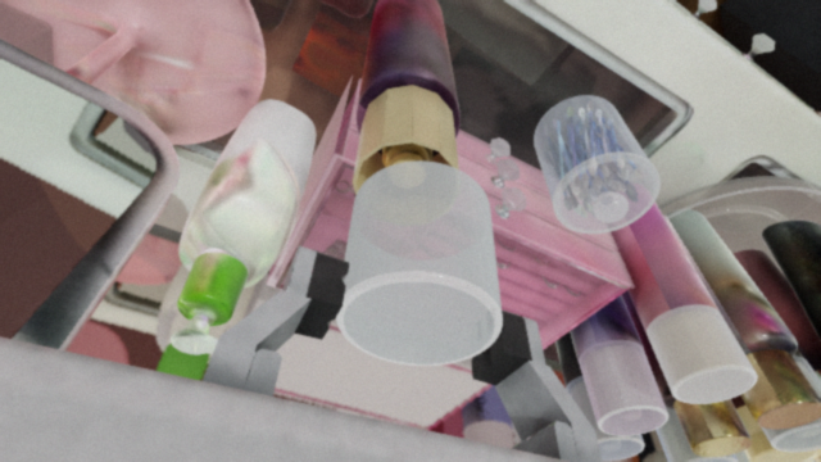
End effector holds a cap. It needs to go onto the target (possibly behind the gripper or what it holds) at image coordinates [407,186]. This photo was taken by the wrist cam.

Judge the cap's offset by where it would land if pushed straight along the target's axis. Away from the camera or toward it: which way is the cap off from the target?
toward
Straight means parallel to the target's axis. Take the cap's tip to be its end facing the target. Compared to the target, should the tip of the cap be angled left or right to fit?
Left.
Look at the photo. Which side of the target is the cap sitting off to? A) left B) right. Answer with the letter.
B
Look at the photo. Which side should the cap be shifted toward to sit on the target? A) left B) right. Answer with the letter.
A
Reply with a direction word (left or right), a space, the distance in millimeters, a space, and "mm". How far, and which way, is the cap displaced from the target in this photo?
right 5.5 mm
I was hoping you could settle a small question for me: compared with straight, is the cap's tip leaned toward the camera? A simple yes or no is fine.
Yes
